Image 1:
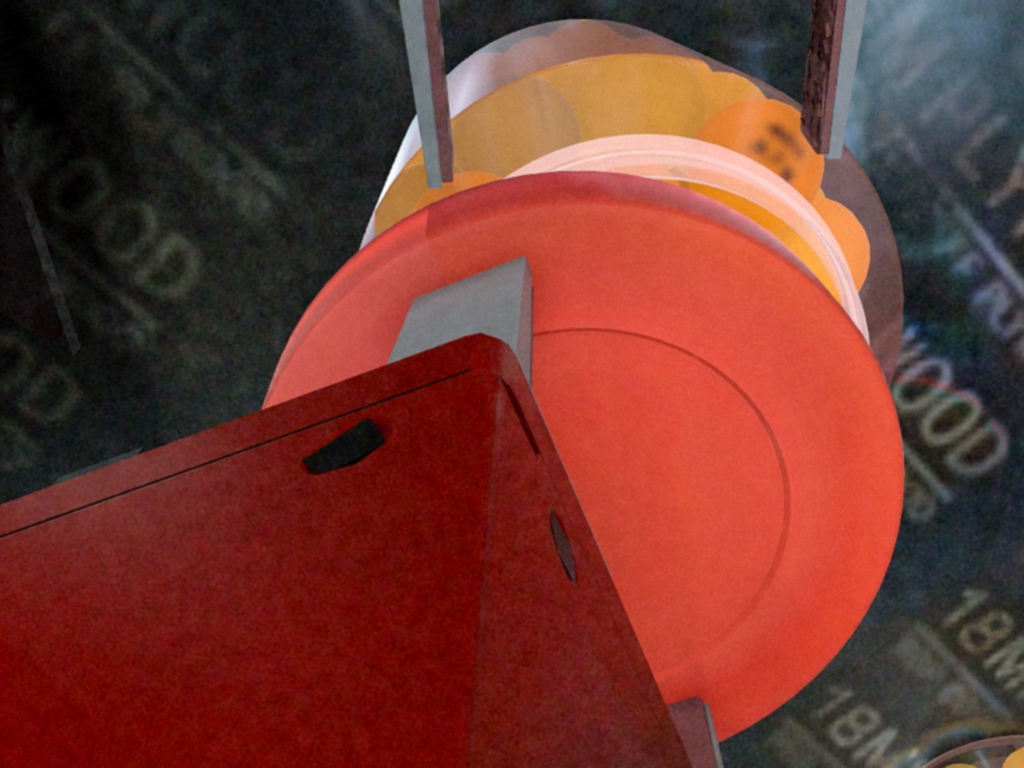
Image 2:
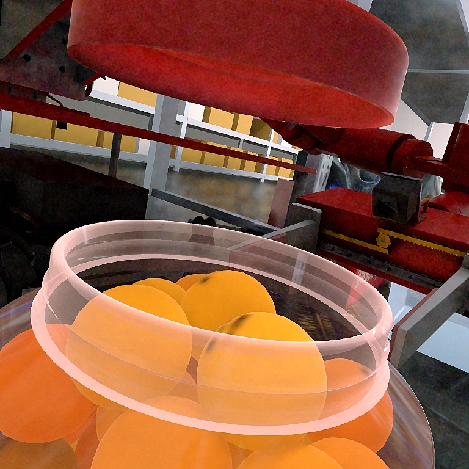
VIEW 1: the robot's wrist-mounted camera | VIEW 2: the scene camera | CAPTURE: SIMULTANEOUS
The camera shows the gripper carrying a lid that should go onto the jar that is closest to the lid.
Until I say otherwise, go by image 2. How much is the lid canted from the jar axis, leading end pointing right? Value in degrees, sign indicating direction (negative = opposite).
0.6
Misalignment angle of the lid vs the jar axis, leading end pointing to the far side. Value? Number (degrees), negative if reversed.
0.7
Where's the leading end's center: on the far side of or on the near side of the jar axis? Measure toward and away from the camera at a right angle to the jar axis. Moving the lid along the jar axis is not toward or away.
Far side
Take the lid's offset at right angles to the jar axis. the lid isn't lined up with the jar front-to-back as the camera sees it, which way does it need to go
forward, toward the camera
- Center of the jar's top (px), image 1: (643, 393)
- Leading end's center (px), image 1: (568, 474)
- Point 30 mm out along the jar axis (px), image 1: (661, 442)
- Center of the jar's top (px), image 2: (227, 260)
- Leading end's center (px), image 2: (233, 96)
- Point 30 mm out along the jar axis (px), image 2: (243, 184)
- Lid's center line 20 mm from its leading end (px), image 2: (243, 45)
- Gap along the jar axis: 62.8 mm
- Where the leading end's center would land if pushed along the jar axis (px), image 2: (205, 240)
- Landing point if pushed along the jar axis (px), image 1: (550, 364)
